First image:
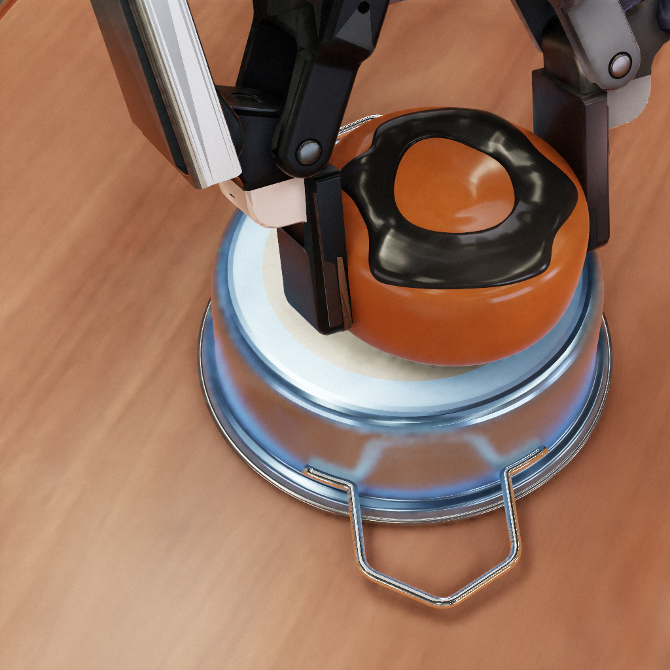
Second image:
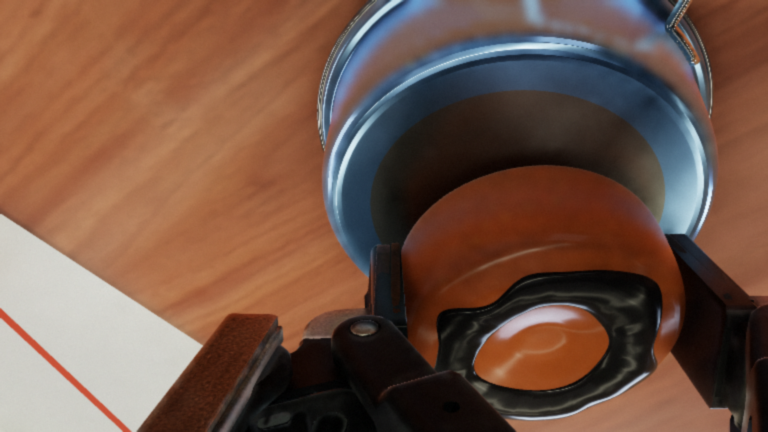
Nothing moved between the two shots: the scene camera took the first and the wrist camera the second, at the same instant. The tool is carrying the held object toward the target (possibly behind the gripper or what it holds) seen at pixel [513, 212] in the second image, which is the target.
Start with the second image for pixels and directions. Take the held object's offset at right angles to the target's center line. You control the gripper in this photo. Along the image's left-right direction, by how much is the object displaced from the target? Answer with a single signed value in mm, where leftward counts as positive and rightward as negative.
-1.8 mm

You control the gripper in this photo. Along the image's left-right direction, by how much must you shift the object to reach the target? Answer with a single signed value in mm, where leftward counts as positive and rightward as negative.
+1.8 mm

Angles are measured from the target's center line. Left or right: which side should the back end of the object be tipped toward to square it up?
Left

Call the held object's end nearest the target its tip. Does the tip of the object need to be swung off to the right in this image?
Yes.

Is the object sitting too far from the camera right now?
Yes

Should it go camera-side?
Yes.
